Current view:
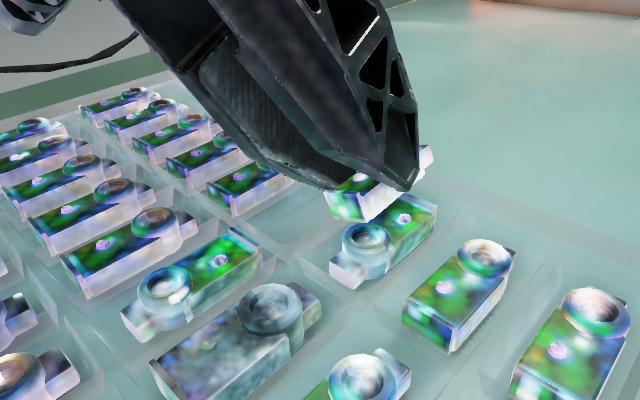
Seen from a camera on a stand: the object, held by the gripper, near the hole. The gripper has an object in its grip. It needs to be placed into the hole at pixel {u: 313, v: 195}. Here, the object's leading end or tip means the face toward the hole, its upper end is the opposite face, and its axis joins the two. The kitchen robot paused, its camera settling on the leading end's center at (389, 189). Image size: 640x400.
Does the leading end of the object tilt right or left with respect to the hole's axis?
Right

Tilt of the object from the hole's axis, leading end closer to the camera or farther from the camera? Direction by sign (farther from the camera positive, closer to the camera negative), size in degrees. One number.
-11

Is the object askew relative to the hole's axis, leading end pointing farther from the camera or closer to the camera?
Closer

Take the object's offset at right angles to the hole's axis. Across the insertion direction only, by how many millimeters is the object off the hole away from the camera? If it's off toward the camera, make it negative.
-4.5 mm

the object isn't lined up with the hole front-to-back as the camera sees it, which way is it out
forward, toward the camera

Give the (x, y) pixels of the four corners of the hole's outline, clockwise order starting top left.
(232, 213), (334, 156), (388, 178), (286, 247)

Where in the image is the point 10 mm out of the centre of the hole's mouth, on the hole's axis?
(311, 164)

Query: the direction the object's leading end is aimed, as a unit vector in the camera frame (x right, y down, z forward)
[0.35, 0.87, 0.36]

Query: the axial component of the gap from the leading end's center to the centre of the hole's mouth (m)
0.0047

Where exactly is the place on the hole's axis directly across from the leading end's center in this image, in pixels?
(312, 181)

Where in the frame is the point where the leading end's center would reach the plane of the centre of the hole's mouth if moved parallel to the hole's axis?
(388, 203)
